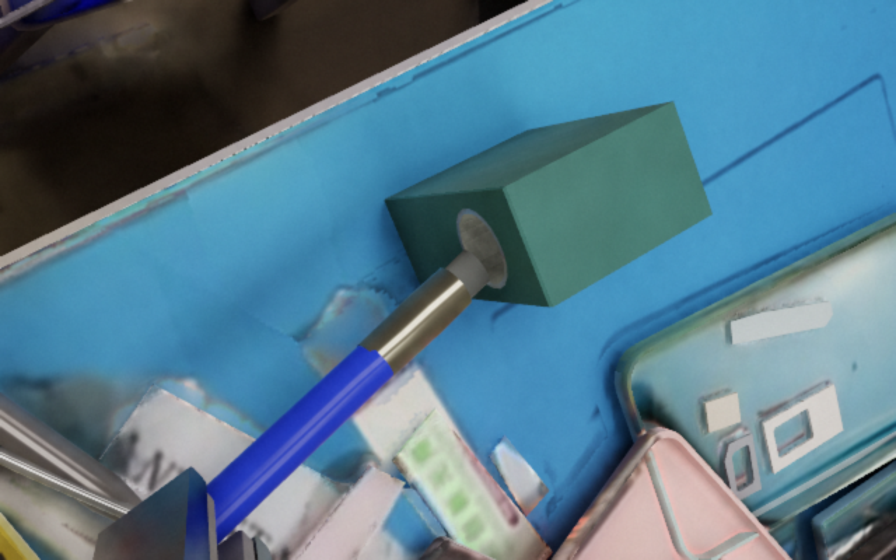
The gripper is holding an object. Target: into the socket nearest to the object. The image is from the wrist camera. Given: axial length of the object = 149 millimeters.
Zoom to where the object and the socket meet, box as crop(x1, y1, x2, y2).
crop(280, 110, 570, 400)
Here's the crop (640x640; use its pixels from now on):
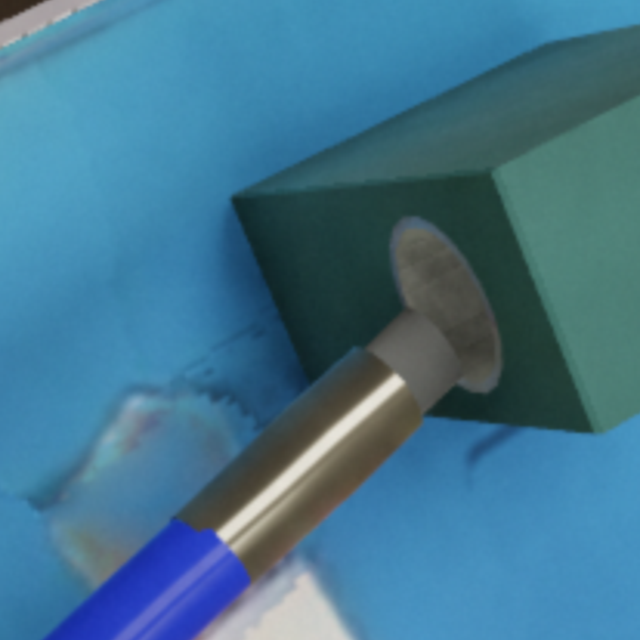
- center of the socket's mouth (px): (444, 305)
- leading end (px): (433, 343)
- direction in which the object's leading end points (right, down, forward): [0.69, -0.64, 0.33]
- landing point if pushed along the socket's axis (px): (460, 329)
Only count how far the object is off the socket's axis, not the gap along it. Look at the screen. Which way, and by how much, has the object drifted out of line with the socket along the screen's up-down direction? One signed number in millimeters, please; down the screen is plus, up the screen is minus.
+2.5 mm
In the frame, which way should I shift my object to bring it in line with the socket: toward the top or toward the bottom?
top
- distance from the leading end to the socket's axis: 2.5 mm
